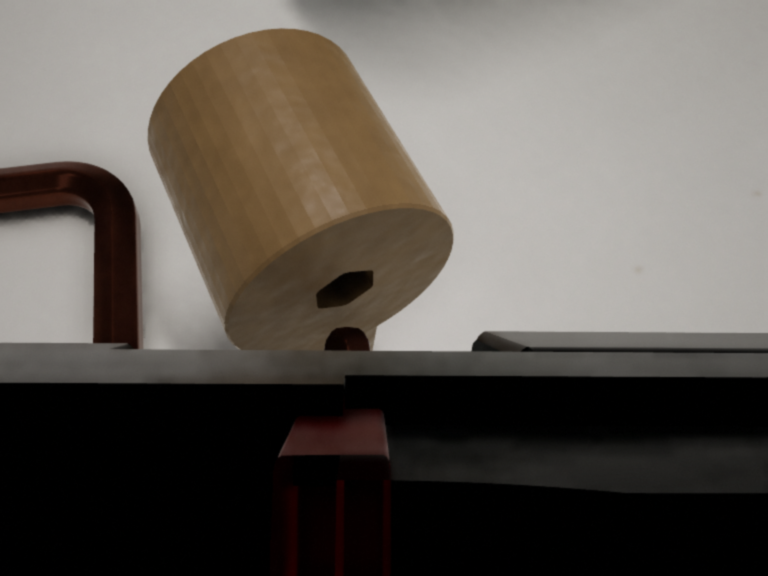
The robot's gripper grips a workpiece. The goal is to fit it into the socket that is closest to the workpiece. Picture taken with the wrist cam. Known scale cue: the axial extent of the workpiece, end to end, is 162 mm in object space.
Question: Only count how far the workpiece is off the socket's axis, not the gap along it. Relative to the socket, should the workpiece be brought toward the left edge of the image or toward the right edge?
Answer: It should be brought toward the right edge.

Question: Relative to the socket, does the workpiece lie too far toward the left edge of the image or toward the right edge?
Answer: It lies too far toward the left edge.

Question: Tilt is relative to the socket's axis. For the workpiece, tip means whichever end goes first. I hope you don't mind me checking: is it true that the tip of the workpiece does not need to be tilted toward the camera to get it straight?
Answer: Yes

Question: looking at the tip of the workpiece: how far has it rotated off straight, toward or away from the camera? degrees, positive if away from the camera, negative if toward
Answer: -10°

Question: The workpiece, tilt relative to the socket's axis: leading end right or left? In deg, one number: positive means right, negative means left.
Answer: +28

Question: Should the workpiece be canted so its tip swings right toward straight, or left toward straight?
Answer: Left

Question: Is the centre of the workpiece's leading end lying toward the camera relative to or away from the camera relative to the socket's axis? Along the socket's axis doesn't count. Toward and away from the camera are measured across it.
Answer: away

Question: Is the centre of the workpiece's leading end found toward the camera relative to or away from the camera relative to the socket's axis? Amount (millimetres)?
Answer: away, 3 mm
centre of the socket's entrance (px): (345, 289)
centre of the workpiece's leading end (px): (347, 329)
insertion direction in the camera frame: [-0.43, -0.80, 0.42]
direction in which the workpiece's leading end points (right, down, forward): [0.01, -0.96, 0.26]
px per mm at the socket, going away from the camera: 2.6
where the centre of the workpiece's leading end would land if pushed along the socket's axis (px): (335, 304)
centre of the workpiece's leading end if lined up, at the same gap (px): (358, 315)
